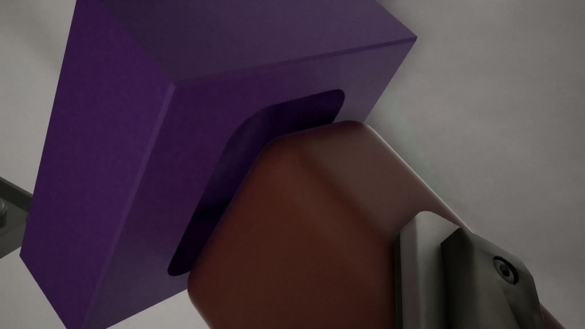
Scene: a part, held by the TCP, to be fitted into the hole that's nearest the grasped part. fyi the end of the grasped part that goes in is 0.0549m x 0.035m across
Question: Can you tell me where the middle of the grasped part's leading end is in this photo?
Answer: (262, 197)
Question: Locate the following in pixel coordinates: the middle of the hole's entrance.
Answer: (254, 187)
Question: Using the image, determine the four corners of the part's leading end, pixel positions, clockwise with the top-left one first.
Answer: (263, 133), (348, 114), (261, 242), (181, 276)
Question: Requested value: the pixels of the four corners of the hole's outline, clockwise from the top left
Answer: (241, 112), (355, 83), (263, 236), (159, 285)
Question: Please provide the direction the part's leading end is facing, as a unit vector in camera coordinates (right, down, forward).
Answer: [-0.61, -0.70, 0.36]
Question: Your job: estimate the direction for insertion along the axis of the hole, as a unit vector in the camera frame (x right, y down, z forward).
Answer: [-0.63, -0.68, 0.36]
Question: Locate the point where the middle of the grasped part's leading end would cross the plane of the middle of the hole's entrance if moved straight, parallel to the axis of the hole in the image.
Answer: (256, 190)
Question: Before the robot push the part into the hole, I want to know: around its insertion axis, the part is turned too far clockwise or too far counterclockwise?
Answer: Too far clockwise
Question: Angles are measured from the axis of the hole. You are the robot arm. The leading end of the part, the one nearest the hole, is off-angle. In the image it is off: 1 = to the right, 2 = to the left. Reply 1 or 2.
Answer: 1
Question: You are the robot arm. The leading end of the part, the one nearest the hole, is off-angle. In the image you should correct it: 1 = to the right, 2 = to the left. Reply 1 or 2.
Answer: 2
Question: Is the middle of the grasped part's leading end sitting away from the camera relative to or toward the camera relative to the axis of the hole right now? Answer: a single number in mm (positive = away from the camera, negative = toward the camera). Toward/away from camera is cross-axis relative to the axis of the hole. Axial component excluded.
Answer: 2
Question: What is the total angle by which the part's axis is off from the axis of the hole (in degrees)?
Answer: 1.6
